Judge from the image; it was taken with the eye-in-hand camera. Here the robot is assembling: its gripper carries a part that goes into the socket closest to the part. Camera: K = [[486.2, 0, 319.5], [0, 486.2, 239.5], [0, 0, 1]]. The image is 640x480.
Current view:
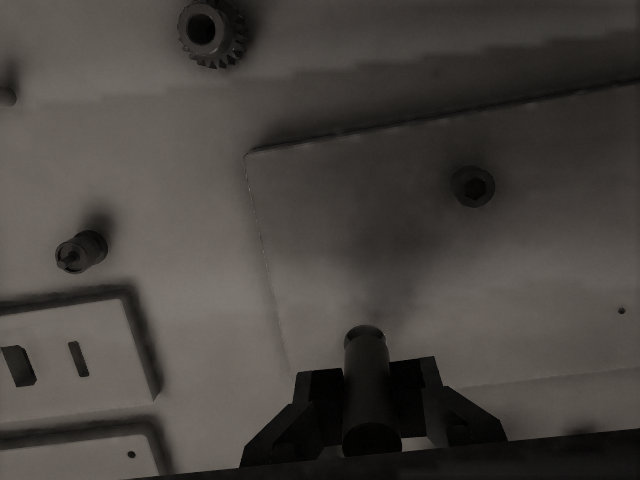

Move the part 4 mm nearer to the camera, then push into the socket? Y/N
No. That move goes the wrong way. Shift the part 4 mm further from the camera. Then slide it straight in.
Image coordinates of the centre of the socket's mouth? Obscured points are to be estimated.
[365, 344]
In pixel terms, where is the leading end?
[366, 354]
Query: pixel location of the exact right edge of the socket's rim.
[386, 343]
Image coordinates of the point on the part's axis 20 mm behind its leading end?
[368, 386]
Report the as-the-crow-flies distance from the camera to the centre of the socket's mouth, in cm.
19.7 cm
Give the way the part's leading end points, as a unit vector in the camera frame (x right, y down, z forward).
[0.06, -0.30, 0.95]
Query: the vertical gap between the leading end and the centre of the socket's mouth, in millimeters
14
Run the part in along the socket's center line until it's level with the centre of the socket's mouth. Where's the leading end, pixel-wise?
[365, 335]
